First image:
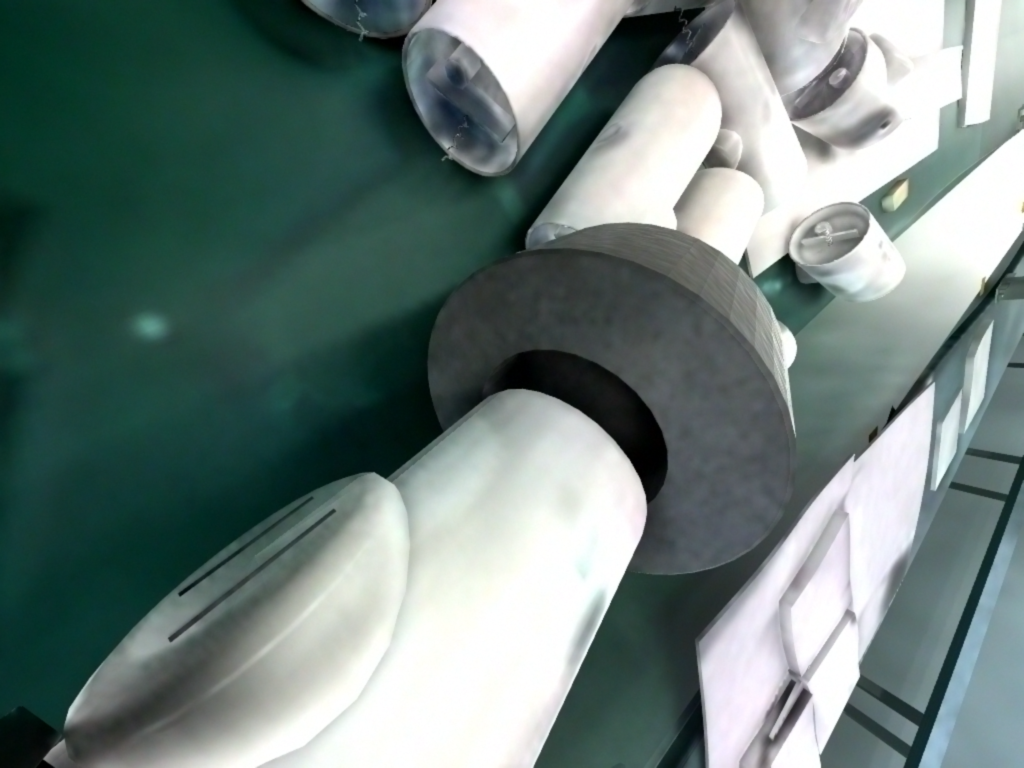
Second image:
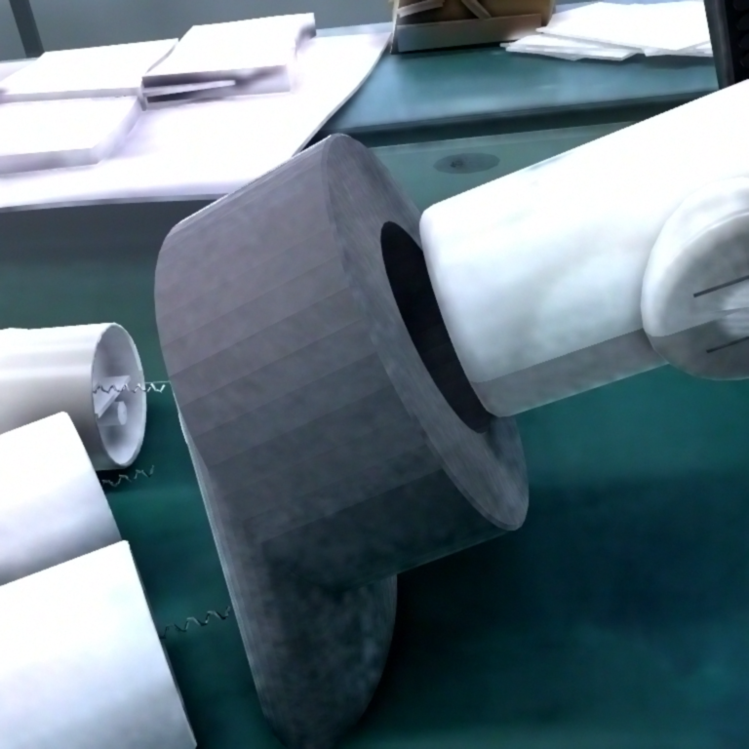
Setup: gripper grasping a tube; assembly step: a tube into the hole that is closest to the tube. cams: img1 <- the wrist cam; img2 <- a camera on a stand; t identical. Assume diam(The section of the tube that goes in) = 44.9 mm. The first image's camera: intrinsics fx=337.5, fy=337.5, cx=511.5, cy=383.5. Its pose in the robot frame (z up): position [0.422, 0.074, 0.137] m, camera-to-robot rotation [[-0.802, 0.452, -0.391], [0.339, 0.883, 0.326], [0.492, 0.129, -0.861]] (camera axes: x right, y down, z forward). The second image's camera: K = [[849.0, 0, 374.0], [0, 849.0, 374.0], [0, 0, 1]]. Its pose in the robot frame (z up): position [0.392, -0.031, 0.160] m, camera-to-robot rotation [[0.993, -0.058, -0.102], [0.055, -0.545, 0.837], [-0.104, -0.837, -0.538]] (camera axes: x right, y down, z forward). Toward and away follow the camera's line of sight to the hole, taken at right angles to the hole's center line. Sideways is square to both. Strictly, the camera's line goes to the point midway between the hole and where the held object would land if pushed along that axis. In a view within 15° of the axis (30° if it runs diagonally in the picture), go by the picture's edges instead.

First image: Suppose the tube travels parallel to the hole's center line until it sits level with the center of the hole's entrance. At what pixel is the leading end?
(559, 458)
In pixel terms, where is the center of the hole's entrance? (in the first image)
(561, 440)
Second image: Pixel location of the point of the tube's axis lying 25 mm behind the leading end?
(574, 273)
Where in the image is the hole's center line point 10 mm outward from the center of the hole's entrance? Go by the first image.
(541, 468)
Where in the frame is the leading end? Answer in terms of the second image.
(455, 316)
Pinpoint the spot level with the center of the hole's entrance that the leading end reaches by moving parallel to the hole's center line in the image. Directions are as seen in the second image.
(443, 321)
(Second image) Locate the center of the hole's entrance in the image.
(438, 326)
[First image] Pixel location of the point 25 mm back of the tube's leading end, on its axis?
(485, 550)
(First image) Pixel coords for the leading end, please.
(554, 465)
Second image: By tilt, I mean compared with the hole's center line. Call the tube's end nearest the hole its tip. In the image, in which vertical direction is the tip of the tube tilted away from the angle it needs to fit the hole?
Up
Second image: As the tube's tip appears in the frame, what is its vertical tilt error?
Tip tilted up
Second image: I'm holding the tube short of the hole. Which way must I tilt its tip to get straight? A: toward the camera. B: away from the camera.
B
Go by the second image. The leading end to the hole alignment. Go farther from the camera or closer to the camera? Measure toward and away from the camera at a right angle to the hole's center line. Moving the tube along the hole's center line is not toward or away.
Closer
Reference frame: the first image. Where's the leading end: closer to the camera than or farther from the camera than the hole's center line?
Farther
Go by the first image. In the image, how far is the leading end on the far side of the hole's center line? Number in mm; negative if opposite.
+5.4
